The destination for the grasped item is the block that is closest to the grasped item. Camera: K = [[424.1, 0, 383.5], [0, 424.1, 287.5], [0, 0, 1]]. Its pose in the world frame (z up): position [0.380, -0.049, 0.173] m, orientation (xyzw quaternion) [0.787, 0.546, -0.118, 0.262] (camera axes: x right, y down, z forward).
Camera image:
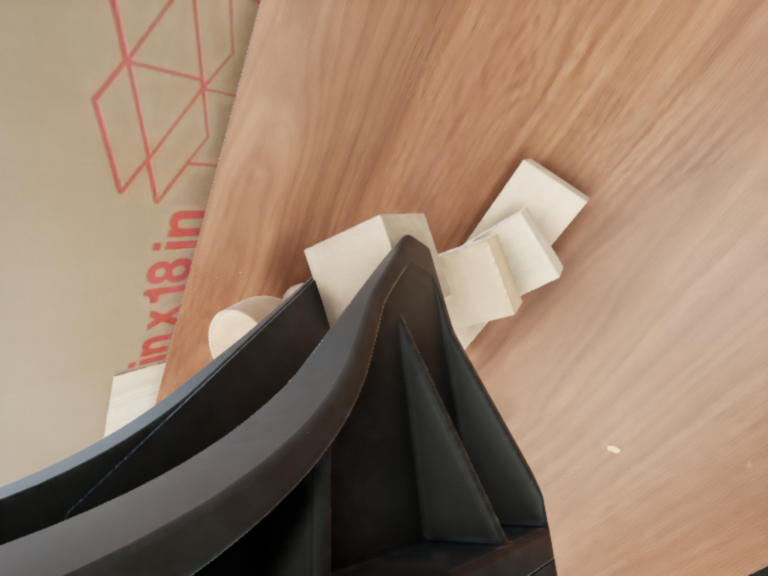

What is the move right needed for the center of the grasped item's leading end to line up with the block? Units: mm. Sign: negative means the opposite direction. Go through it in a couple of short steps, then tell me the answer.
Leading end at (400, 267), block at (465, 288)
Gap along the axis ≈ 19.8 mm
Pushed straight on, it lands at (423, 255)
Its miss has a component of 43.5 px left
Scale that way ≈ 2.51 px/mm
Offset = 43.5 / 2.51 = 17.3 mm
Final answer: 17.3
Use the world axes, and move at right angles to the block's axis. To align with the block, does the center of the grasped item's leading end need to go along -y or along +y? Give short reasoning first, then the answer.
Move right ≈ 17.3 mm, along [0.43, 0.90, 0.00]
Move down in the image ≈ 10.8 mm, along [0.90, -0.43, 0.00]
y: 17.3 × 0.9 + 10.8 × -0.43 = 10.9 mm
Final answer: +y
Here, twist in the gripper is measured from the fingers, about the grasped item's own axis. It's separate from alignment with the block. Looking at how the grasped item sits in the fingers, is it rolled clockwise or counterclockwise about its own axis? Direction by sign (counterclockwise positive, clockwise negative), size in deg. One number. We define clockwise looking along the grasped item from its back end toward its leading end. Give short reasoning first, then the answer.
Across its leading end, its midline runs from (387, 228) to (414, 306)
Square in the fingers, that would run from (387, 228) to (413, 306)
So it's rolled about 1° counterclockwise
Final answer: 1
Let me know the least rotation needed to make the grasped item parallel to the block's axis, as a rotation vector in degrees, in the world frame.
[1, 7, 0]
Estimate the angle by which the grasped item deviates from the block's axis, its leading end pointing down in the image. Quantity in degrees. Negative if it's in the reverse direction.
6
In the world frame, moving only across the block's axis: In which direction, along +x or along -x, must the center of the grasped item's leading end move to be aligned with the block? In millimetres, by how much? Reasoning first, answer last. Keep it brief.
Move right ≈ 17.3 mm, along [0.43, 0.90, 0.00]
Move down in the image ≈ 10.8 mm, along [0.90, -0.43, 0.00]
x: 17.3 × 0.43 + 10.8 × 0.9 = 17.2 mm
Final answer: 17.2 mm +x
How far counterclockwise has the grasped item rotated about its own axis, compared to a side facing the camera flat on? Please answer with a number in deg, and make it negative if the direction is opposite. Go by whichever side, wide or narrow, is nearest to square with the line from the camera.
4
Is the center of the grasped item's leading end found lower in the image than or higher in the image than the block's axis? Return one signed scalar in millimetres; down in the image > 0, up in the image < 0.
-10.8
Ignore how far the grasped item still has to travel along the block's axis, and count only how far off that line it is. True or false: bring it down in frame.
True
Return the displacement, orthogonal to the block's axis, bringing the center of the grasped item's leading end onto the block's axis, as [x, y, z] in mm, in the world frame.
[17.2, 11.0, 0.0]
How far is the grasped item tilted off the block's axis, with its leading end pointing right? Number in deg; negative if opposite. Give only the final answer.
2
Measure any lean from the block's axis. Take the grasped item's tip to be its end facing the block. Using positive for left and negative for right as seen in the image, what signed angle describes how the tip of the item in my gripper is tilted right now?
-2°
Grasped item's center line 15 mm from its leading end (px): (378, 274)
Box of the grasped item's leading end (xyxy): [354, 212, 452, 317]
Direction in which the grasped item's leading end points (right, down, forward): [0.50, -0.17, 0.85]
